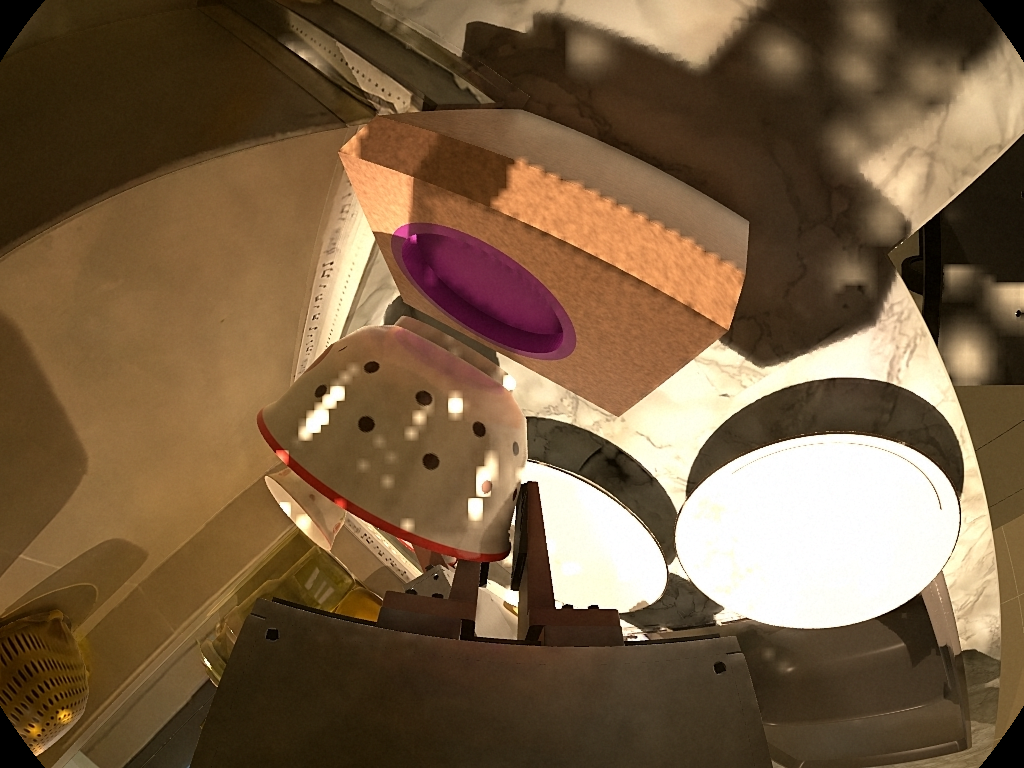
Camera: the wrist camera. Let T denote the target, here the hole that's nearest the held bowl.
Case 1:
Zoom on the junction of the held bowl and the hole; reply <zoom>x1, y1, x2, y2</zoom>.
<zoom>270, 150, 670, 550</zoom>
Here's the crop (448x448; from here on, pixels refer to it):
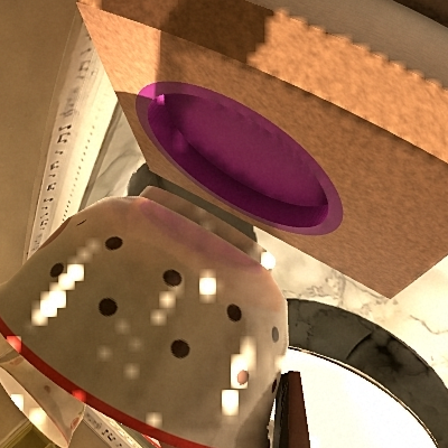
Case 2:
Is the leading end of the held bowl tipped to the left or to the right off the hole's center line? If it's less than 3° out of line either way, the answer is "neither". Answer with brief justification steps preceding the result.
Leading end at (210, 225)
50 mm back along its center line: (142, 345)
If it were straight, that would be at (136, 344)
The difference has a component of 5.8 px to the right
At about 2.83 px/mm, that's 5.8 / 2.83 = 2.0 mm
Its tail end leans asin(2.0 / 50) = 2° that way, so its leading end points to the left
=> neither
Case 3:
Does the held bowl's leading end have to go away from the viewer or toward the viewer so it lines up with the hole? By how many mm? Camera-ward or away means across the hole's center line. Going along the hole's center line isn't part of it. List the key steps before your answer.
Leading end at (210, 225), hole at (233, 167)
Gap along the axis ≈ 21.2 mm
Pushed straight in, it lands at (240, 179)
Its miss has a component of 6.5 px away from the viewer
Scale that way ≈ 1.0 px/mm
Offset = 6.5 / 1.0 = 6.5 mm
=> toward, 6.5 mm
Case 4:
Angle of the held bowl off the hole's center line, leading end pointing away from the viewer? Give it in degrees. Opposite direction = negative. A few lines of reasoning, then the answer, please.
If it were straight, the held bowl would be seen about 76° from end-on
It's seen about 83° from end-on
Its tail end leans 83 - 76 = 7° away from the viewer, so its leading end points toward the viewer
=> -7
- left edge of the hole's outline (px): (147, 111)
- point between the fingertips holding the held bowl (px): (263, 394)
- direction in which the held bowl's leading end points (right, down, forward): [0.49, -0.87, 0.11]
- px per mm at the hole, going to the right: 2.8
